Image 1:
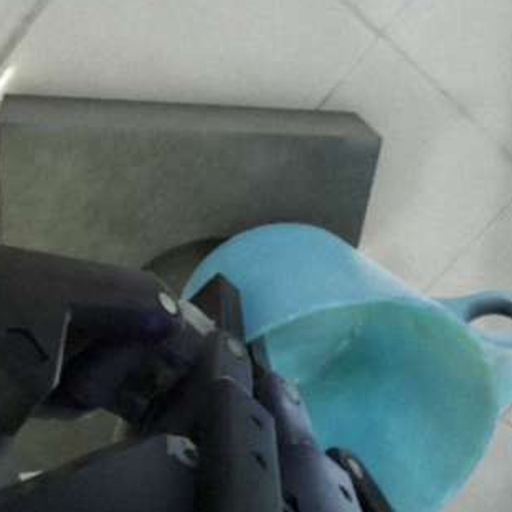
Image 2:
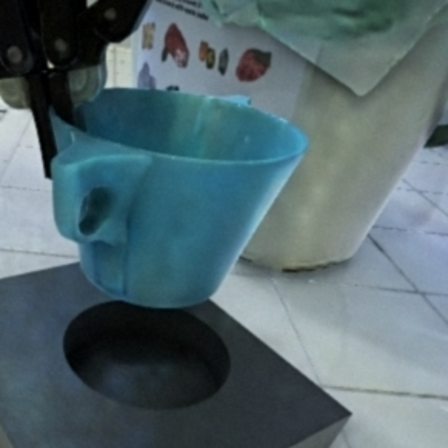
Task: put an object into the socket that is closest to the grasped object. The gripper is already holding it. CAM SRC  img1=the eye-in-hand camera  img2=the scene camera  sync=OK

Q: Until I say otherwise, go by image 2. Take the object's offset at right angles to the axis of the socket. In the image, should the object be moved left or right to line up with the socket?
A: Right
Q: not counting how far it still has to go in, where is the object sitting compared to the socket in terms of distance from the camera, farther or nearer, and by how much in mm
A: farther, 29.2 mm
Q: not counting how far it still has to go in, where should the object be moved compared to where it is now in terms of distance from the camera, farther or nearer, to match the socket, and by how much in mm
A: nearer, 29.2 mm
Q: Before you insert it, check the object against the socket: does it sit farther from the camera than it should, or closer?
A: Farther
